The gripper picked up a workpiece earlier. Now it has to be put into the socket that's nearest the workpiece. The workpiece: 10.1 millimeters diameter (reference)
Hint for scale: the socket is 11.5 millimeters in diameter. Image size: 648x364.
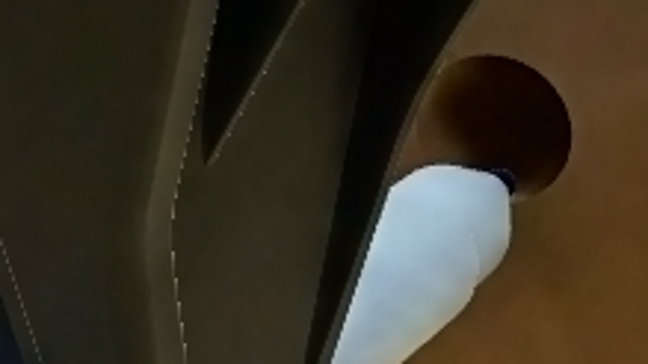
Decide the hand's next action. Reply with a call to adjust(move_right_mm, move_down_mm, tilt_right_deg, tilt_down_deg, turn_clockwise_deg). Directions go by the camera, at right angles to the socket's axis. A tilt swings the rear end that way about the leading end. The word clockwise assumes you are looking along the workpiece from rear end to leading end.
adjust(-1.4, -3.6, -1, 4, 0)
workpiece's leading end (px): [502, 181]
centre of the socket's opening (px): [492, 129]
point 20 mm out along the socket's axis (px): [396, 210]
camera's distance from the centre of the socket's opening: 20.6 cm
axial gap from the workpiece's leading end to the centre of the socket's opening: 1 mm
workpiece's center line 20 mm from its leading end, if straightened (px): [407, 266]
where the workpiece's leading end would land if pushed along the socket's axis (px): [505, 179]
